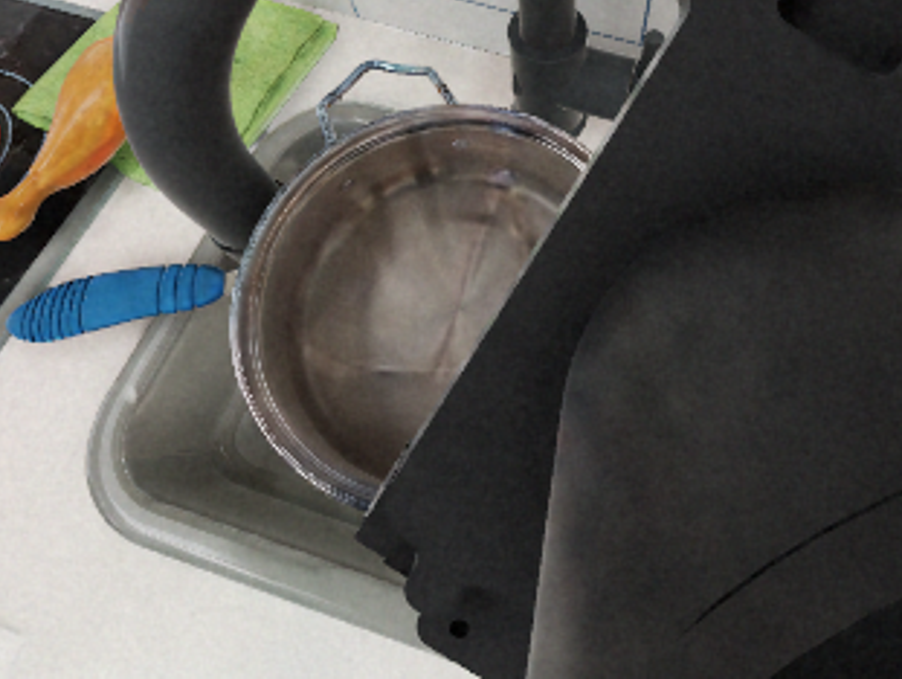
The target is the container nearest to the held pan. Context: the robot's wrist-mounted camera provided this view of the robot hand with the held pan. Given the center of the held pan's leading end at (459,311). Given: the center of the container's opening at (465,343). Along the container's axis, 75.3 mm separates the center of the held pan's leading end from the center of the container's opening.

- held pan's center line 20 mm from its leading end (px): (455,290)
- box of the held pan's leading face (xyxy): [303, 177, 604, 480]
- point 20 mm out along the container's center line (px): (458,332)
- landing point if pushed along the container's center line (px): (485,360)
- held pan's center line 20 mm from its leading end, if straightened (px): (449,291)
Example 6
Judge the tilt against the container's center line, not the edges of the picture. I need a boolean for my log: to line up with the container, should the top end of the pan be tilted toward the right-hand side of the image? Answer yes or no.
no
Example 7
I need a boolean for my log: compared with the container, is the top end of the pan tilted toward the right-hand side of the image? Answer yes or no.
yes
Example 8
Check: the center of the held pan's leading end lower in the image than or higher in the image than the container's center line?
lower
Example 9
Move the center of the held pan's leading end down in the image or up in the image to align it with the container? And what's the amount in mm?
6.3 mm up
